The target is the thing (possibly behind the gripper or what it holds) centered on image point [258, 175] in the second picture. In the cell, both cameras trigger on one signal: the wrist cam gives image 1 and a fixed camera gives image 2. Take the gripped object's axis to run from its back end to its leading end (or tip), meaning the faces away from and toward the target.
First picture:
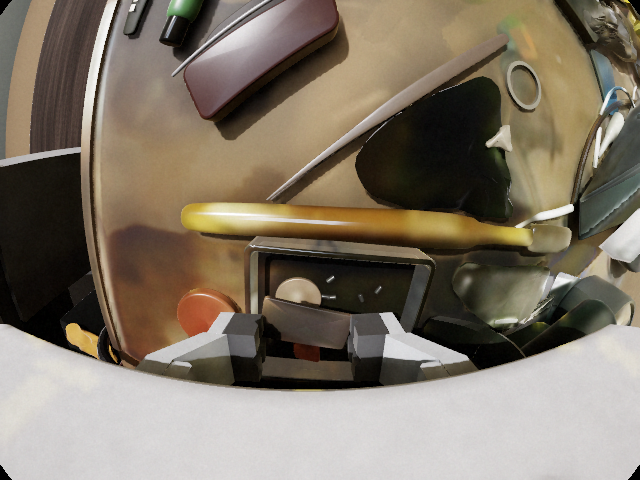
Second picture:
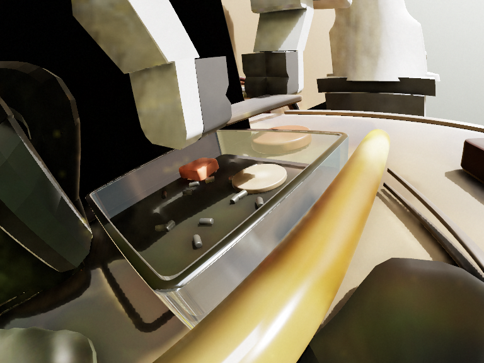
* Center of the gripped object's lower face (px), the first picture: [306, 323]
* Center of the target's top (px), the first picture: [298, 299]
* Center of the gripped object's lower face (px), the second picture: [252, 110]
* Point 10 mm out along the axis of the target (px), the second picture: [253, 148]
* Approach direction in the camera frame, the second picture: [0.21, 0.88, 0.43]
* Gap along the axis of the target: 24 mm
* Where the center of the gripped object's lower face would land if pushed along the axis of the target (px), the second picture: [266, 181]
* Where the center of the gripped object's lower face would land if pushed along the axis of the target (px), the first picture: [307, 288]
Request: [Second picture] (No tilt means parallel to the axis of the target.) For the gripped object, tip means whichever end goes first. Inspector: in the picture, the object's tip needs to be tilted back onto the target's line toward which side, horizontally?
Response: Right
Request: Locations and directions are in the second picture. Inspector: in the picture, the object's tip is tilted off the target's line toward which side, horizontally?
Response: Left
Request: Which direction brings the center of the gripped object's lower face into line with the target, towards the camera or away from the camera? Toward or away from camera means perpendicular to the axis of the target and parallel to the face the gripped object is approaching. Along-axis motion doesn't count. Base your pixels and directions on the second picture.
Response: Away
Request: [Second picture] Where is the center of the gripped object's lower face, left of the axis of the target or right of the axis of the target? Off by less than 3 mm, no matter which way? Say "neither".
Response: neither
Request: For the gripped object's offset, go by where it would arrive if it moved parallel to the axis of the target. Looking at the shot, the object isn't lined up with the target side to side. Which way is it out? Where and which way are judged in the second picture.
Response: Right
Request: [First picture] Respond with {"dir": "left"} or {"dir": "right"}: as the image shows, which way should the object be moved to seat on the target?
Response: {"dir": "left"}
